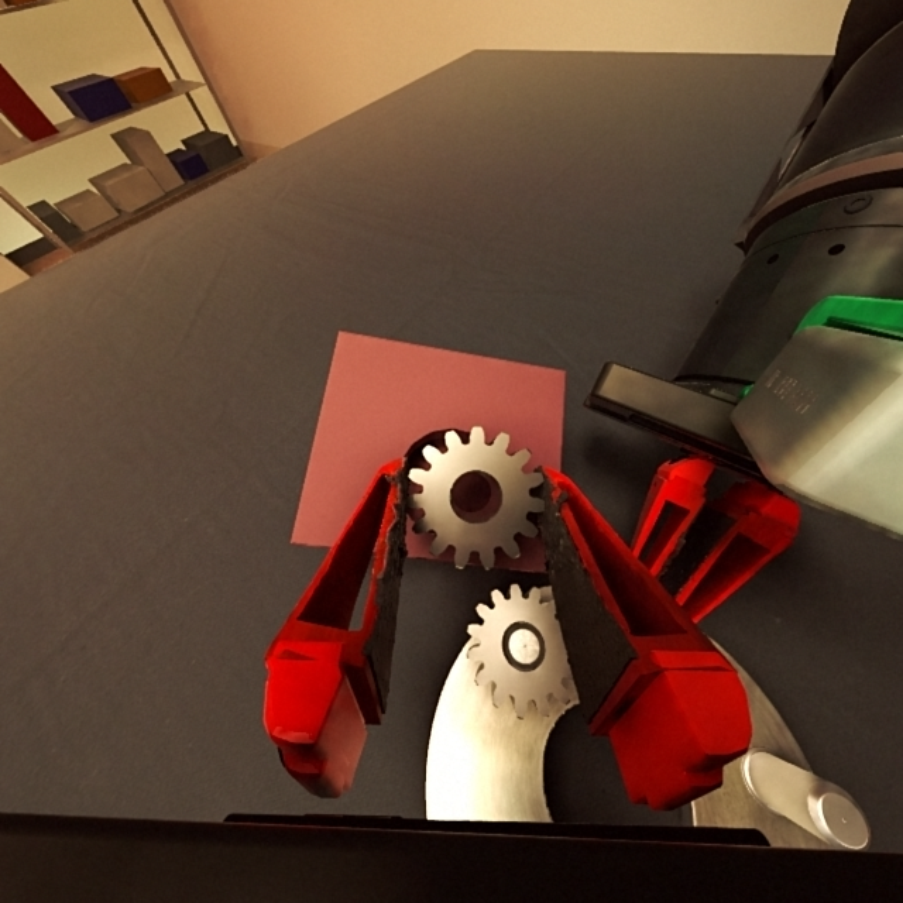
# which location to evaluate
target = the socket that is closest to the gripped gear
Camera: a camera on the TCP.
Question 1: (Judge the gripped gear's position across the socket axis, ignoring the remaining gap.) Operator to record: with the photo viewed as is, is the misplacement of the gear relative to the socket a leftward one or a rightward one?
Rightward

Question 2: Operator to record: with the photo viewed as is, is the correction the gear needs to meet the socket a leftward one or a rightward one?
Leftward

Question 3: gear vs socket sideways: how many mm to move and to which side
6 mm, left

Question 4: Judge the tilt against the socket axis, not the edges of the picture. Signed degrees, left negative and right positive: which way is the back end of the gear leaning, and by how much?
-7°

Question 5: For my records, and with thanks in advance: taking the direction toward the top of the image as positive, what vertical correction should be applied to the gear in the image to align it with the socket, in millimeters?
+5 mm

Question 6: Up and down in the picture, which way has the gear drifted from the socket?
Down

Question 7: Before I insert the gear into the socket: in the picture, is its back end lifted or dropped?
Dropped

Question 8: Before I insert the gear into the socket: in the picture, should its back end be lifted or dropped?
Lifted

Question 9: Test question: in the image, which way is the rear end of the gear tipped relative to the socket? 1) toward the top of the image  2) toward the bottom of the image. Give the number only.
2
